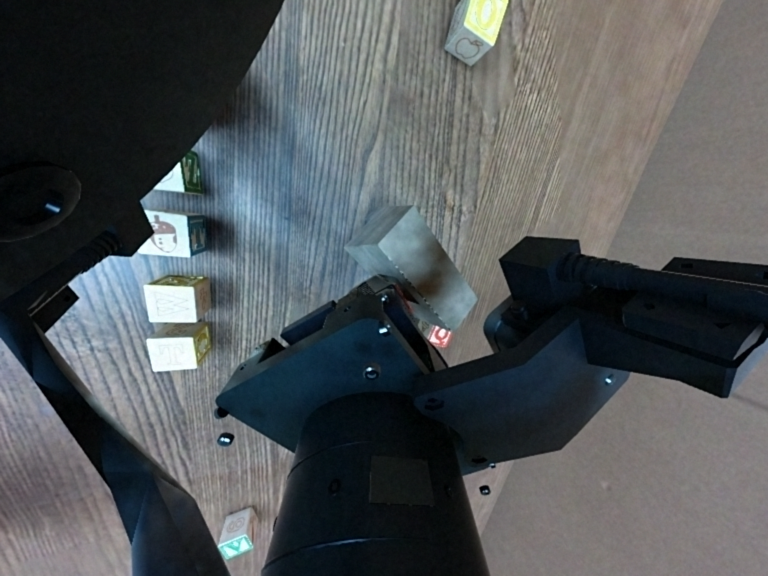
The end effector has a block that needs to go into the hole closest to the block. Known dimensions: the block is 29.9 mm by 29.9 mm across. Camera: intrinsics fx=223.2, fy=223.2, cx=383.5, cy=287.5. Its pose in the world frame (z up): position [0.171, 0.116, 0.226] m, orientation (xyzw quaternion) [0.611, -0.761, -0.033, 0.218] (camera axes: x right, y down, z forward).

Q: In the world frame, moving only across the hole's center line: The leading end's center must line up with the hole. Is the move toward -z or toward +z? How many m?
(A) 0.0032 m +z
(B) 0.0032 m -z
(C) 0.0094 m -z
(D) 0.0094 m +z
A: B
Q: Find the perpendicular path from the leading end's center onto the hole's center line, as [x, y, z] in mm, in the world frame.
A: [-2.1, -0.3, -3.2]
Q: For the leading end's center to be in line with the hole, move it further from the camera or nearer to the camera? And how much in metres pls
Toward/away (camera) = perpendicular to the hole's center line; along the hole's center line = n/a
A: Hard to tell from this view: probably between 0.0010 m further and 0.0140 m further. A closer look or another angle would help.
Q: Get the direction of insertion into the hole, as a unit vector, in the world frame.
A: [0.49, -0.83, -0.25]
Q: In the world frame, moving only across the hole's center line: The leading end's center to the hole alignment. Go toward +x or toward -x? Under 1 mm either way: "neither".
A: -x
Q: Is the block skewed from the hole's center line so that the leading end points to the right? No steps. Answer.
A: yes
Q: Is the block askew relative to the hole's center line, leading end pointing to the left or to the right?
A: right
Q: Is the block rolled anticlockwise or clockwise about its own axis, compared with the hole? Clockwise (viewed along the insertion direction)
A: clockwise
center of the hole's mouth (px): (397, 288)
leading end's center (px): (394, 292)
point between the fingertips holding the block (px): (374, 302)
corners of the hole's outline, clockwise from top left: (376, 273), (395, 276), (420, 304), (398, 297)
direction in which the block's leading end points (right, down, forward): [0.73, -0.65, 0.23]
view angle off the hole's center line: 75 degrees
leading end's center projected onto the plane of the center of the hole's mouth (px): (398, 287)
